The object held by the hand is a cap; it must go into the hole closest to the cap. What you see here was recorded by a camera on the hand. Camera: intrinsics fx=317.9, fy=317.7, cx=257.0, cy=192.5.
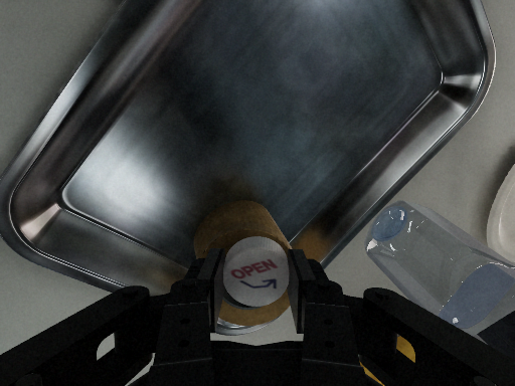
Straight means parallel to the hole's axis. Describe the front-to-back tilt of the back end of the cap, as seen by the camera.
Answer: Leaning away from the camera
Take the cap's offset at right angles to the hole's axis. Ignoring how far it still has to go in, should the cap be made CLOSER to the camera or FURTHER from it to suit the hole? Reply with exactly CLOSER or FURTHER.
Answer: FURTHER
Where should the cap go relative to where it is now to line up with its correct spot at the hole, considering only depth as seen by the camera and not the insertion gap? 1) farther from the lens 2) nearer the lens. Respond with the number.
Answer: 1
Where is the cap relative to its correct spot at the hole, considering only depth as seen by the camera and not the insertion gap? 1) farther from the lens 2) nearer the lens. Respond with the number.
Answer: 2
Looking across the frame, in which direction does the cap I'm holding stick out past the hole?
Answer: To the right.
